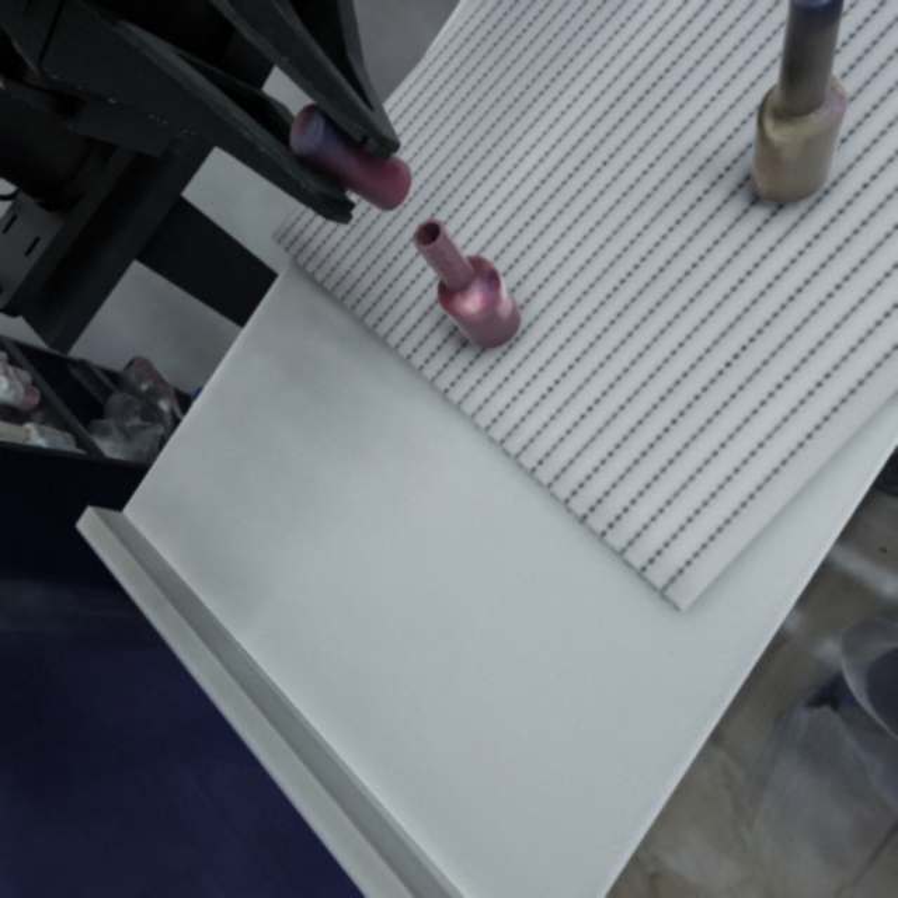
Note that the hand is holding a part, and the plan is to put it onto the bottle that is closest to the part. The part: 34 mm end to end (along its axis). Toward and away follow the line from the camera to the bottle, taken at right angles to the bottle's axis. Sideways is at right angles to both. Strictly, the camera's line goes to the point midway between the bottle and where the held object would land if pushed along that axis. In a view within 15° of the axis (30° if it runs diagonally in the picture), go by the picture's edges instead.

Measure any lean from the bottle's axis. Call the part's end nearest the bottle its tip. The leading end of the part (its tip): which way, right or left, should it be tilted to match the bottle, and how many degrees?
Left, 17.3°
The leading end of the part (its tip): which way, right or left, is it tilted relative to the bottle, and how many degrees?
Right, 17.3°
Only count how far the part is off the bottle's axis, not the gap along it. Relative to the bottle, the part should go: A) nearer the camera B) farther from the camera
B
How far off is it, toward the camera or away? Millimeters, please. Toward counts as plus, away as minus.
+2.6 mm
